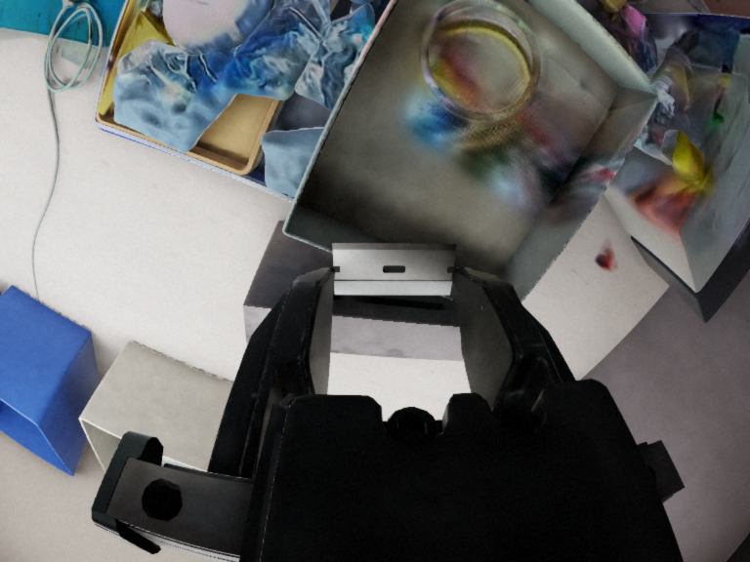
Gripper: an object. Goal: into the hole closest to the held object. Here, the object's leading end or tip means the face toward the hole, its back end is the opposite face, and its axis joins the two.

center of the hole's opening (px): (390, 301)
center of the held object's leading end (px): (392, 295)
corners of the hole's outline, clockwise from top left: (332, 292), (443, 303), (445, 310), (331, 299)
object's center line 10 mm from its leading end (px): (394, 269)
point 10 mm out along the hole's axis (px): (396, 279)
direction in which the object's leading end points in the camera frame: [-0.01, 0.84, 0.55]
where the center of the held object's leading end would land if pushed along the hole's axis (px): (388, 311)
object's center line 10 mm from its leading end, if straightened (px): (399, 270)

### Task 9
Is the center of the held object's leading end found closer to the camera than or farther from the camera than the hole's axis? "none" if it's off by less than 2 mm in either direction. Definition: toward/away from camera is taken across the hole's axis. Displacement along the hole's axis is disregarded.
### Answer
closer

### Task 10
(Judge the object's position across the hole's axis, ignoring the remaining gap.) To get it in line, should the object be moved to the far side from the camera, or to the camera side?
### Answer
To the far side from the camera, 5.4 mm.

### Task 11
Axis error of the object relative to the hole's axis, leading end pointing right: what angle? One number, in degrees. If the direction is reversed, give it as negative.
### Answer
10

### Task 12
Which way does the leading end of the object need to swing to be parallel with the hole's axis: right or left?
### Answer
left

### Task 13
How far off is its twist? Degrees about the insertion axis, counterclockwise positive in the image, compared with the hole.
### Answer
-3

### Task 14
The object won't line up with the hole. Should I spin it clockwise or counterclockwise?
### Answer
Spin it 3° counterclockwise.
